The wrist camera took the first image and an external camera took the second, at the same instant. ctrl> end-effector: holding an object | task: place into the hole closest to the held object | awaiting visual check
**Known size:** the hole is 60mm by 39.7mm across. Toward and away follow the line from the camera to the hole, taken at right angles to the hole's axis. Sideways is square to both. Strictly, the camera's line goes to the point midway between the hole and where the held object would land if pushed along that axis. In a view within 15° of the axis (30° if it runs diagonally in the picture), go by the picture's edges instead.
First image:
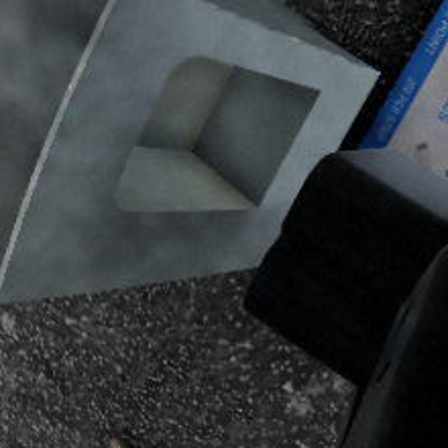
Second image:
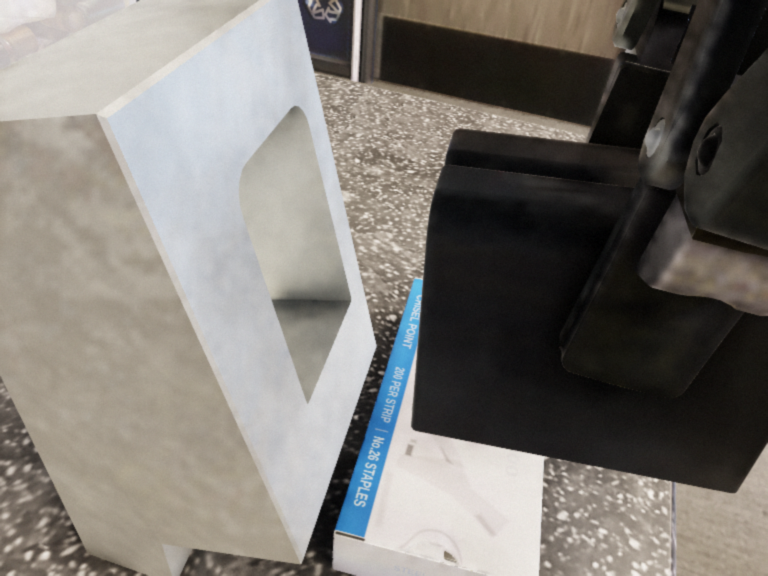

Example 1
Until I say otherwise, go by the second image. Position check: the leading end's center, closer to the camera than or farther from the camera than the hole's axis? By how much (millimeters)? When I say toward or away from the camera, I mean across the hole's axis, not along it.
farther, 1.9 mm
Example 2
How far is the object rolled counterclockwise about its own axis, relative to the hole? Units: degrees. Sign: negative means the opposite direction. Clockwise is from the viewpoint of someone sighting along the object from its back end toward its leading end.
-2
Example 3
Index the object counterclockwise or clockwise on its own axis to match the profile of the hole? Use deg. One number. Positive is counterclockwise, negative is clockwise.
+2
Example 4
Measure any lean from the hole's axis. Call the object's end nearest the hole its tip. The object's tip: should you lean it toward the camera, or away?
away
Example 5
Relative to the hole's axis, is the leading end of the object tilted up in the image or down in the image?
up
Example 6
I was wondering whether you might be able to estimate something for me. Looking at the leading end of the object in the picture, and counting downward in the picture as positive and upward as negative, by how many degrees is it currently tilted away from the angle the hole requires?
-8°
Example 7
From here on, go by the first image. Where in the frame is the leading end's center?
[320, 218]
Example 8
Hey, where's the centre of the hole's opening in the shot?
[224, 144]
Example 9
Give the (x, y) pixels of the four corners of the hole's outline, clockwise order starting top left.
[180, 49], [322, 90], [257, 208], [104, 212]
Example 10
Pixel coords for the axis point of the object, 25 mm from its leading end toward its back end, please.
[411, 276]
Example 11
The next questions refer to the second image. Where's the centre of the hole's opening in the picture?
[304, 253]
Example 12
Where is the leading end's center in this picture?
[430, 277]
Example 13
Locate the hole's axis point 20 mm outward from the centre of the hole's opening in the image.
[387, 253]
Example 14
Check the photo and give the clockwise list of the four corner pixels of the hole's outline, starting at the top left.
[301, 95], [352, 300], [307, 405], [229, 179]
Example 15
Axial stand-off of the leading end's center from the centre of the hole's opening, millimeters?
29.4 mm
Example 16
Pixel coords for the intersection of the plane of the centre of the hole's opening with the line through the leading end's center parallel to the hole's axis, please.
[308, 276]
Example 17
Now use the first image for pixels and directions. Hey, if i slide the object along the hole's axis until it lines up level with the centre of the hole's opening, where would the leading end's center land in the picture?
[235, 151]
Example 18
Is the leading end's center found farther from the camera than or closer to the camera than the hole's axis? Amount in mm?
farther, 5.7 mm
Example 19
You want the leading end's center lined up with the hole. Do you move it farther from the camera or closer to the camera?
closer
